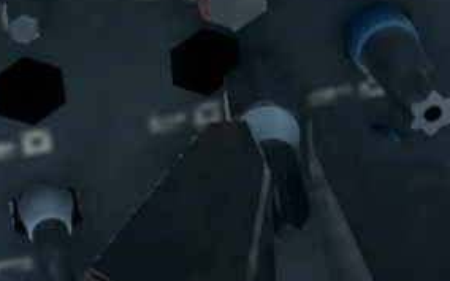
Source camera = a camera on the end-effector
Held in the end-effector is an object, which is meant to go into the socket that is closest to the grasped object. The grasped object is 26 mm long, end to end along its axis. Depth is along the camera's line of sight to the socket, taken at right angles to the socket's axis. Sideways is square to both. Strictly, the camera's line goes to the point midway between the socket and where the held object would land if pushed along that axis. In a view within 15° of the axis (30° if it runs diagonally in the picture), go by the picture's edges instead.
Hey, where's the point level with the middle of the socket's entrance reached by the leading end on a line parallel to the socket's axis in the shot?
[248, 73]
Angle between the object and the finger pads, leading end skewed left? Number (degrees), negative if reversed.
1
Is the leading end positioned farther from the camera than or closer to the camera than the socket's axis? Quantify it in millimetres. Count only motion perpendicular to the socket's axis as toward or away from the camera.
Farther, 3 mm
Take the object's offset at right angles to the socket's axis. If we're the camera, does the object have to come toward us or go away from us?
toward us
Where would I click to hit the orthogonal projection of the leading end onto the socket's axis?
[212, 76]
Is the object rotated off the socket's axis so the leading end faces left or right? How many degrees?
Right, 7°
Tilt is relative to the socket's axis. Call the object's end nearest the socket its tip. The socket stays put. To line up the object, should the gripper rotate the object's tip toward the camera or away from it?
Rotate the tip 9° toward the camera.
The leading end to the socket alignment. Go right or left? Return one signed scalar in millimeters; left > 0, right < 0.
3
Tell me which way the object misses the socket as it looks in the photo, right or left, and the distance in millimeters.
Right, 3 millimeters
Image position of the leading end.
[255, 87]
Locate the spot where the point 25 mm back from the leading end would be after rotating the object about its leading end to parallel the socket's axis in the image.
[335, 251]
